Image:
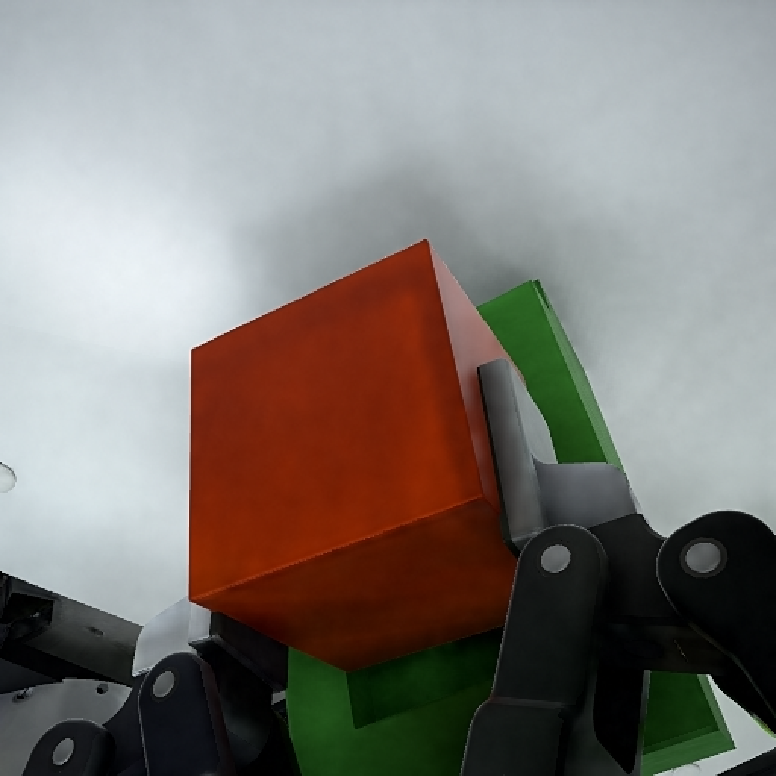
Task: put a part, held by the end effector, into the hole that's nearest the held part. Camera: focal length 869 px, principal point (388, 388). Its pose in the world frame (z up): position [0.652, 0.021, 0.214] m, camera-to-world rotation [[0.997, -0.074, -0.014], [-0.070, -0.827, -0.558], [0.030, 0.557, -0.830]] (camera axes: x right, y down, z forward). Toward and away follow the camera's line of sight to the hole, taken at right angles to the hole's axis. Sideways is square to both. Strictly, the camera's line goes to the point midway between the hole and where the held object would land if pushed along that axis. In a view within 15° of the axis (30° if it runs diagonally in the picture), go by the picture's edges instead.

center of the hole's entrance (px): (443, 559)
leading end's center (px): (439, 519)
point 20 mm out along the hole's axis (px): (399, 522)
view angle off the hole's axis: 33°
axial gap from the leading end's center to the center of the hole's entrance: 4.7 mm
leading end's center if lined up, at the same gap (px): (433, 551)
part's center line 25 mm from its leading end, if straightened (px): (383, 467)
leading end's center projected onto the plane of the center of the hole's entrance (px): (448, 528)
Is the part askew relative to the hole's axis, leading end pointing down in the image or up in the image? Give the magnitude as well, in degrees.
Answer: 1° up
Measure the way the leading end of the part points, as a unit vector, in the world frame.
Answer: [0.41, -0.84, -0.34]
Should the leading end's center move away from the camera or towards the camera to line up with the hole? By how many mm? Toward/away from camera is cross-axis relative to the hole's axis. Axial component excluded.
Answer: 4.0 mm towards
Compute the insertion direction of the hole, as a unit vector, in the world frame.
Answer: [0.42, -0.85, -0.31]
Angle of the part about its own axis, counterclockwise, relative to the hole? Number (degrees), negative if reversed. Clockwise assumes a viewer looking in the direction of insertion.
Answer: -4
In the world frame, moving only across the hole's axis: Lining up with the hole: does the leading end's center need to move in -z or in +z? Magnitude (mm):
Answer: 6.0 mm +z
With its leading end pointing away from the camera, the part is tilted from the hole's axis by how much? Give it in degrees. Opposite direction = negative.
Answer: 1
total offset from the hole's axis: 7.0 mm
